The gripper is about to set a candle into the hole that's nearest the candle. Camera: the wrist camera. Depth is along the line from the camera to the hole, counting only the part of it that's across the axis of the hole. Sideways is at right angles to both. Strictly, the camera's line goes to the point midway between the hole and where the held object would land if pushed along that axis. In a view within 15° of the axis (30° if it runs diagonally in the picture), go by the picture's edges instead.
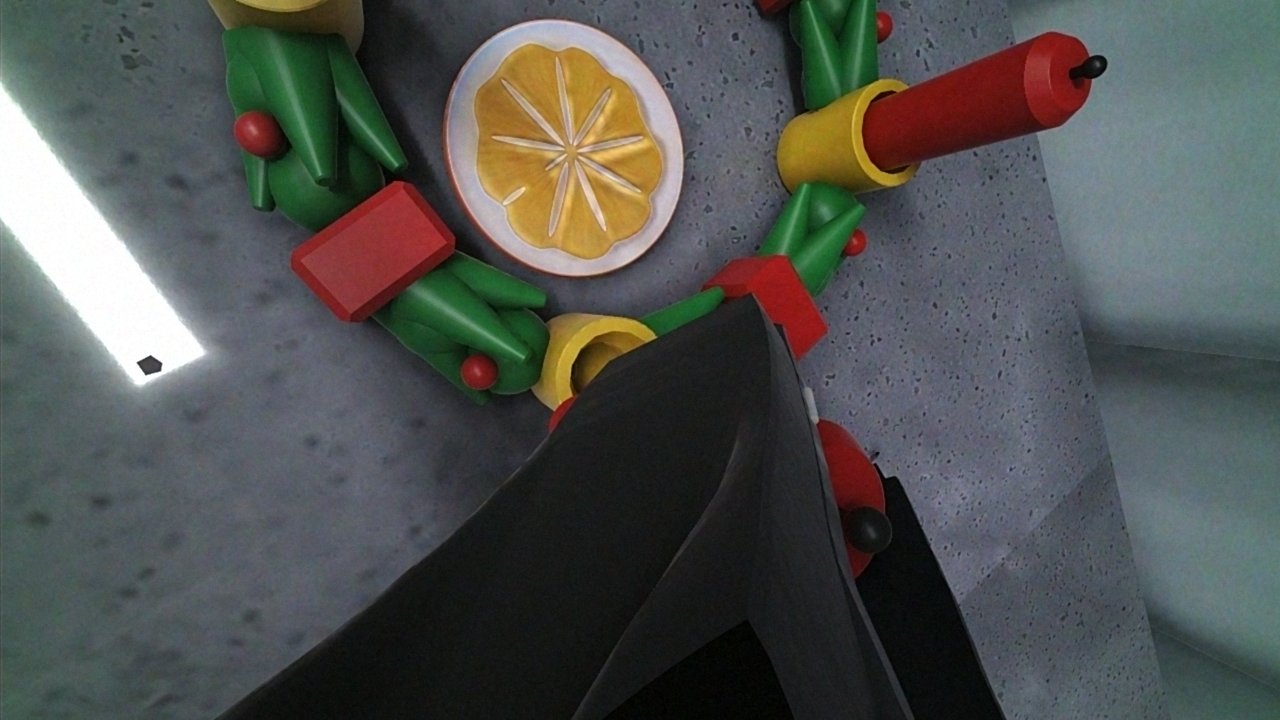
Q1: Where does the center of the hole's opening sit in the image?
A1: (616, 378)

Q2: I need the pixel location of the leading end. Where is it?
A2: (579, 427)

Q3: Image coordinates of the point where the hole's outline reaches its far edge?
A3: (653, 399)

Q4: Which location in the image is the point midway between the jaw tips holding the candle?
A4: (759, 423)

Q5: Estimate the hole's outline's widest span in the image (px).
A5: 95 px

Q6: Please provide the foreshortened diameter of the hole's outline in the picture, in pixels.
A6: 87 px

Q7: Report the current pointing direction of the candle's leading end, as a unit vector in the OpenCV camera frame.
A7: [-0.45, -0.02, 0.89]

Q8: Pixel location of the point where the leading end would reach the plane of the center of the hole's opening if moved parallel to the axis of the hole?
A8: (570, 421)

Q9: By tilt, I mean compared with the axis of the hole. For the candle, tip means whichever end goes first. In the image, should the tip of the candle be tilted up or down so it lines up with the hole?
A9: up

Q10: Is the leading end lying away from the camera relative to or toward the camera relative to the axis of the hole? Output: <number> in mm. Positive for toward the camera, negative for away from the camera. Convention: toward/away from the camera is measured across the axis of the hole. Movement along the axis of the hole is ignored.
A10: +4
